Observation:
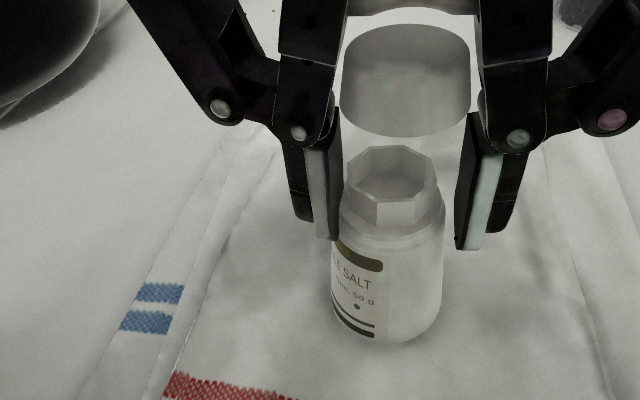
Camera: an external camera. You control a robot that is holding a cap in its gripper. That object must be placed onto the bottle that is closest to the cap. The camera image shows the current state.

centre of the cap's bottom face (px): [404, 98]
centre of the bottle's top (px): [390, 171]
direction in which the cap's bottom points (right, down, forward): [0.07, 0.73, 0.68]
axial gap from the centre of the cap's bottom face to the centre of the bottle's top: 29.4 mm
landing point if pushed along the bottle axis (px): [397, 184]
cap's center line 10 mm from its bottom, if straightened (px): [406, 61]
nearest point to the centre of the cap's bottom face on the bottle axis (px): [396, 86]
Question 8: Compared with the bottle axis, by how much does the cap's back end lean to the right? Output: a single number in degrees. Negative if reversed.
-1
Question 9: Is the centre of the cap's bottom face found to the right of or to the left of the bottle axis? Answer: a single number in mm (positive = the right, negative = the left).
2.2
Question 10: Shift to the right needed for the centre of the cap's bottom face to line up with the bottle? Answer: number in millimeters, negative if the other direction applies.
-2.2
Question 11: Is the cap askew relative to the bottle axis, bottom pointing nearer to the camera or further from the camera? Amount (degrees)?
nearer, 1°
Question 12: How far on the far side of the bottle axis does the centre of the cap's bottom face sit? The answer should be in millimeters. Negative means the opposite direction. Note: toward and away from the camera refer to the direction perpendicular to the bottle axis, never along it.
-5.3
